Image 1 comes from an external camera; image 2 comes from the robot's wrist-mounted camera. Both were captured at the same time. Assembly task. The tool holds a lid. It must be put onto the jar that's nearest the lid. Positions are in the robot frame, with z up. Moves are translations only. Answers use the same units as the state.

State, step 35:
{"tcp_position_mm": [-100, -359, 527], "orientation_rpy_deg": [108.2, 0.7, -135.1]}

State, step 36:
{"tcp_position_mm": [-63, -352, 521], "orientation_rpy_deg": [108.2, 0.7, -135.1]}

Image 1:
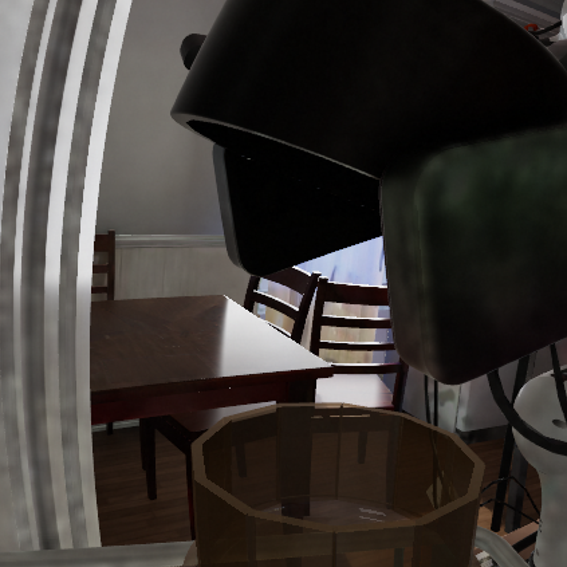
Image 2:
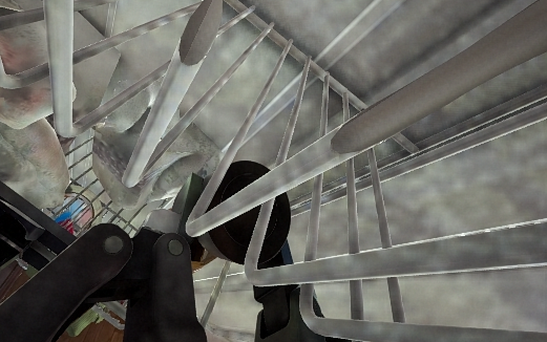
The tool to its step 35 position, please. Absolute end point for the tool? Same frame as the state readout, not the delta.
[-100, -359, 527]
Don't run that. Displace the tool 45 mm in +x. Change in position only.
[45, 0, 0]
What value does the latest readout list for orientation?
[108.2, 0.7, -135.1]
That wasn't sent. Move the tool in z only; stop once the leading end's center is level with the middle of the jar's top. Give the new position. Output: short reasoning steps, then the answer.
Now at [-63, -352, 521]
Move by [0, 0, -33]
x: -63 + 0 = -63
y: -352 + 0 = -352
z: 521 - 33 = 488
Final answer: [-63, -352, 488]
